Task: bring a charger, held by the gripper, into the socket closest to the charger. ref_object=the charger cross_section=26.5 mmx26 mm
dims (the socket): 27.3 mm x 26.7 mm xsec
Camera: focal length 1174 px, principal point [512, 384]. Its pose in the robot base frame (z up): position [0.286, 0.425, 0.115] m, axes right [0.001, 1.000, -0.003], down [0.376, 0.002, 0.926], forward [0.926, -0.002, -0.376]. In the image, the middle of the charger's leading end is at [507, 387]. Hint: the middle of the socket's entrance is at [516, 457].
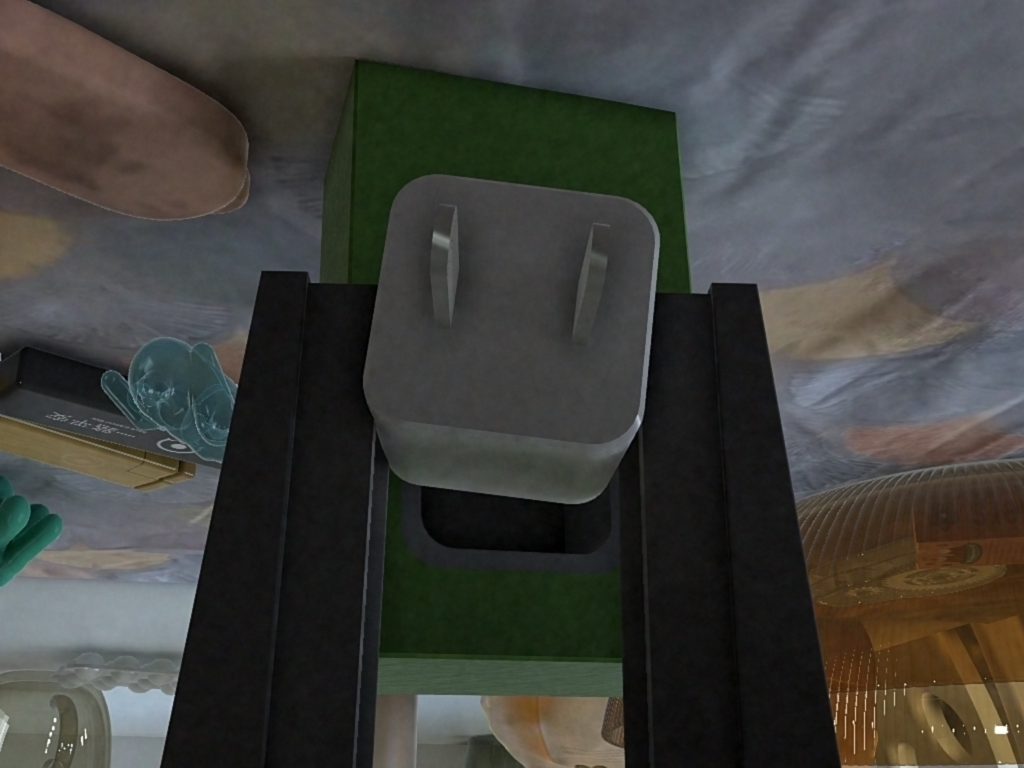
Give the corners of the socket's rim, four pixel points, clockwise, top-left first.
[422, 361], [603, 377], [613, 555], [420, 546]

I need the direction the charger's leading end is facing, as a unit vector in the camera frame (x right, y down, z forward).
[-0.03, 0.28, 0.96]

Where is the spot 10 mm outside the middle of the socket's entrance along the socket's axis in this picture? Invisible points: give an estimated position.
[538, 434]

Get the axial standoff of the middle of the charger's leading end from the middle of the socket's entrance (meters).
0.0259 m

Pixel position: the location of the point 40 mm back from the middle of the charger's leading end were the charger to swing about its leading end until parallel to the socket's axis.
[631, 225]

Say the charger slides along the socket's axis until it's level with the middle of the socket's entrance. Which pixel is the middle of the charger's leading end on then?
[455, 455]

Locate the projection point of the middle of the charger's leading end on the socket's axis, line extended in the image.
[577, 392]

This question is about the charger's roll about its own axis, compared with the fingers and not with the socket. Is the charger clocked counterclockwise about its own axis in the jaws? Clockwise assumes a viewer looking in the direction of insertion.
no

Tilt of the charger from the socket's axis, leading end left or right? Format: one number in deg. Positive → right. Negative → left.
14

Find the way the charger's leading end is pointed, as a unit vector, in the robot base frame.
[0.99, -0.03, -0.10]

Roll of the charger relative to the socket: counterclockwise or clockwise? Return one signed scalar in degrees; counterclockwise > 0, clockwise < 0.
-7

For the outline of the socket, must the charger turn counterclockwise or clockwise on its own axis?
counterclockwise

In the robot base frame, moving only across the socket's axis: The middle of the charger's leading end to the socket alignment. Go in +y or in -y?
+y

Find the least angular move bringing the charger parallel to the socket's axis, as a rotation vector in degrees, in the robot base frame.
[-2, -6, -14]

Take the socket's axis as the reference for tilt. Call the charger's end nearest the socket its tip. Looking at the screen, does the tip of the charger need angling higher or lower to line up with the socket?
Lower
